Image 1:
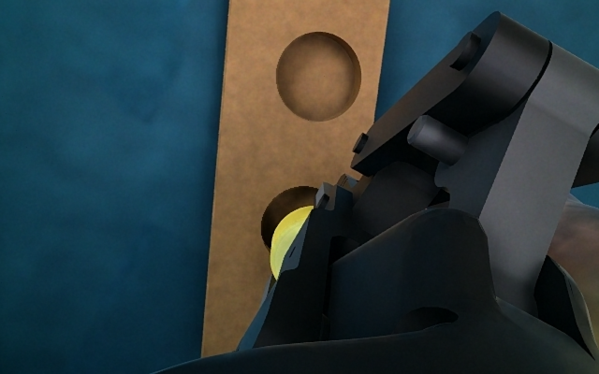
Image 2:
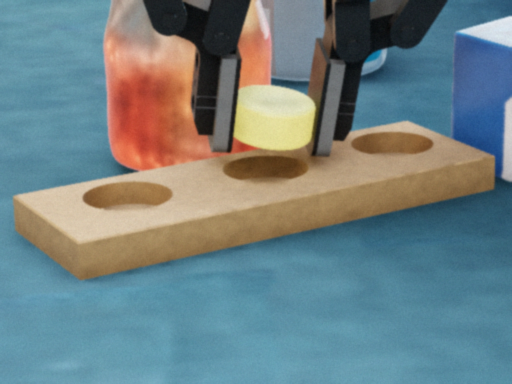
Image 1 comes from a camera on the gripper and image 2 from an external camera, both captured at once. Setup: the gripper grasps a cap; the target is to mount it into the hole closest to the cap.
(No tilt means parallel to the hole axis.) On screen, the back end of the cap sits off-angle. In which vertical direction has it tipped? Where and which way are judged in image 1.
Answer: Down

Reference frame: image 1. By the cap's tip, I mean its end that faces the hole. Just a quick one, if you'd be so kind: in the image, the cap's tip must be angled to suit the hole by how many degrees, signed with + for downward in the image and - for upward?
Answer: +4°

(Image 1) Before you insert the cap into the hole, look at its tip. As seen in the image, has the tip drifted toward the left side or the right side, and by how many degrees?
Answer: The right side, 9 degrees

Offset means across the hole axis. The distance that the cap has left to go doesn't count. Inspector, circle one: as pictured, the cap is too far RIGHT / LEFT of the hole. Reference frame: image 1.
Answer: Right

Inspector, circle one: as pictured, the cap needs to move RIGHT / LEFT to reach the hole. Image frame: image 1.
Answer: Left

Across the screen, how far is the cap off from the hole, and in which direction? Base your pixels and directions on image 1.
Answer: 2.0 mm to the right

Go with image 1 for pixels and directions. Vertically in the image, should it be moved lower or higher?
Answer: Higher
